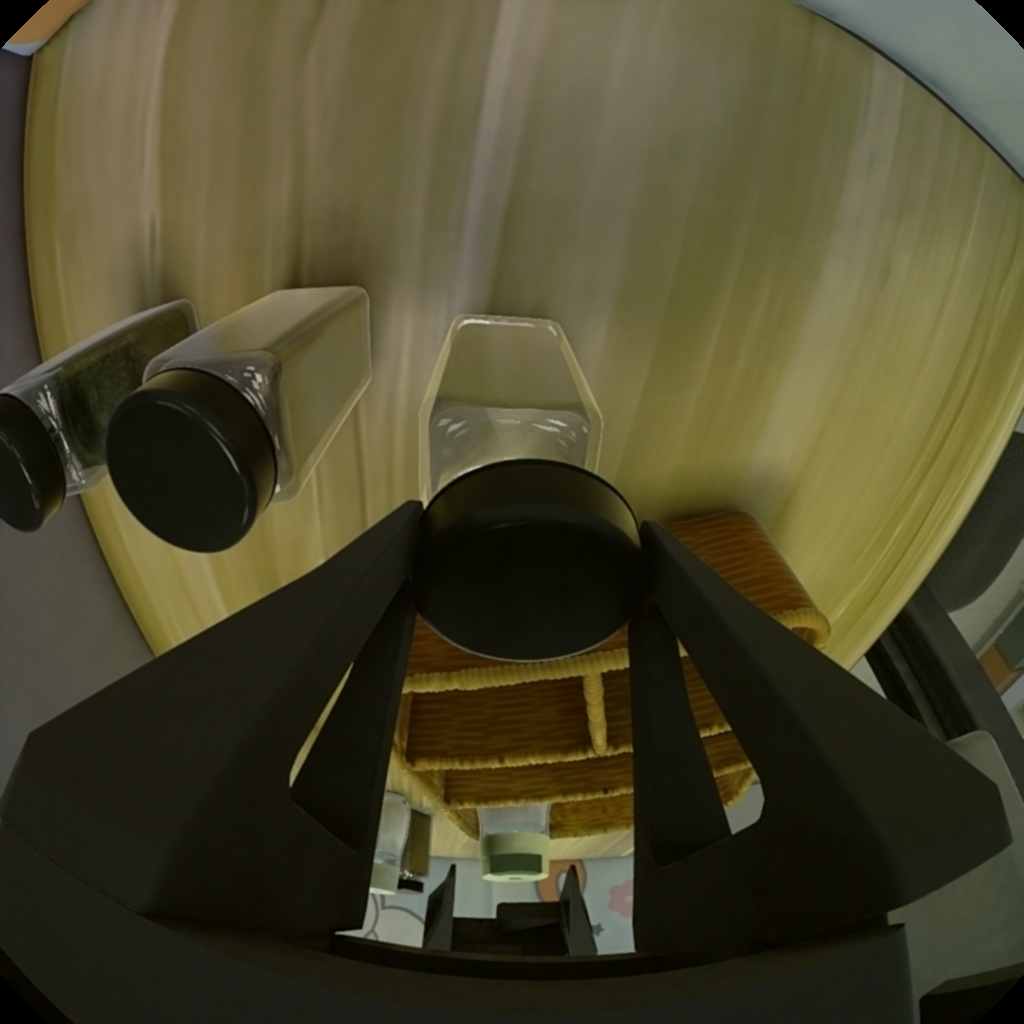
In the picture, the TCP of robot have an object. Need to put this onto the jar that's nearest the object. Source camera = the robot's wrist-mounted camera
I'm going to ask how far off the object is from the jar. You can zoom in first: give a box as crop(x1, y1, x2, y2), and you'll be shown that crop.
crop(310, 280, 700, 670)
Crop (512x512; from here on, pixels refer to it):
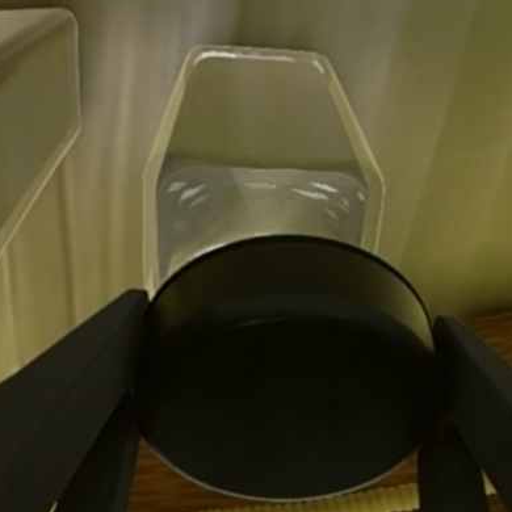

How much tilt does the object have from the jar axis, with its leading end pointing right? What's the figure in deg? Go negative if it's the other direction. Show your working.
Leading end at (286, 353)
10 mm back along its center line: (287, 404)
If it were straight, that would be at (289, 400)
The difference has a component of 1.7 px left
At about 7.29 px/mm, that's 1.7 / 7.29 = 0.2 mm
Its rear end leans asin(0.2 / 10) = 1° that way, so its leading end points right
=> 1

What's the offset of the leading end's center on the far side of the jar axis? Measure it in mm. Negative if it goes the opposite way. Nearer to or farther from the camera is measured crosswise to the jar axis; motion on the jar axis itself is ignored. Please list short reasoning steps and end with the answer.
Leading end at (286, 353), jar at (259, 337)
Gap along the axis ≈ 4.4 mm
Pushed straight on, it lands at (284, 334)
Its miss has a component of 1.7 px closer to the camera
Scale that way ≈ 5.01 px/mm
Offset = 1.7 / 5.01 = 0.3 mm
=> -0.3

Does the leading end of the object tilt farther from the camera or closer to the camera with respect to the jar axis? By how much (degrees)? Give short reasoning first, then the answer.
Leading end at (286, 353)
10 mm back along its center line: (287, 404)
If it were straight, that would be at (289, 400)
The difference has a component of 4.1 px farther from the camera
At about 5.09 px/mm, that's 4.1 / 5.09 = 0.8 mm
Its rear end leans asin(0.8 / 10) = 5° that way, so its leading end points closer to the camera
=> closer, 5°

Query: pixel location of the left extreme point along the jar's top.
(139, 341)

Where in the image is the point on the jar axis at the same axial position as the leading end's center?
(259, 356)
